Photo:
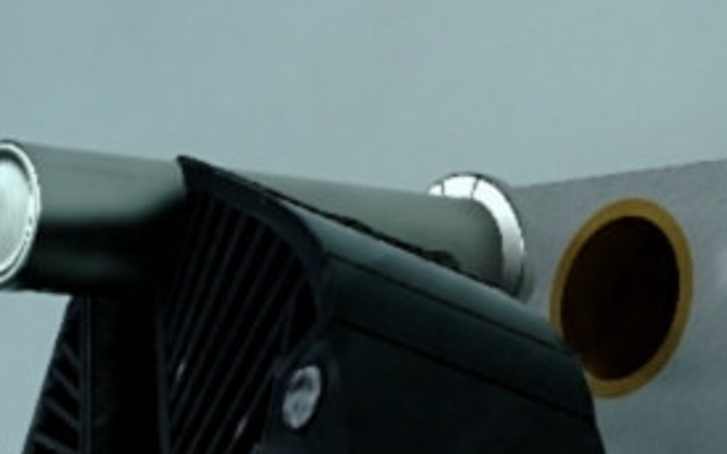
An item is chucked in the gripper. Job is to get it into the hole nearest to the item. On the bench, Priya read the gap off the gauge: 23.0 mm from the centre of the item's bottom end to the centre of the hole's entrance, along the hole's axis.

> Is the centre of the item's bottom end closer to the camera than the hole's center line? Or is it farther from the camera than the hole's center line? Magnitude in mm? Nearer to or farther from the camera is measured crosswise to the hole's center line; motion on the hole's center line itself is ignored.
0 mm

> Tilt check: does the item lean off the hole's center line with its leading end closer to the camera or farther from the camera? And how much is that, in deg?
Farther, 11°

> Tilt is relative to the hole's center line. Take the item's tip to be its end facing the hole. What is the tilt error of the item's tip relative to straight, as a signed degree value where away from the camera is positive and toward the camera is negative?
+11°
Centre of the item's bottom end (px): (476, 257)
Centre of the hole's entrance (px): (617, 297)
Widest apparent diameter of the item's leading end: 169 px
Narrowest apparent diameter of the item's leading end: 124 px
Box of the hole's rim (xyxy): [560, 215, 679, 380]
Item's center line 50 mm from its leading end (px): (122, 226)
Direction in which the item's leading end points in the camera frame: [0.70, 0.15, 0.70]
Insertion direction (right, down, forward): [0.78, 0.29, 0.55]
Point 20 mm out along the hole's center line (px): (495, 261)
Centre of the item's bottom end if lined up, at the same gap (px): (475, 255)
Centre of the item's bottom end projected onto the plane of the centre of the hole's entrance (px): (619, 299)
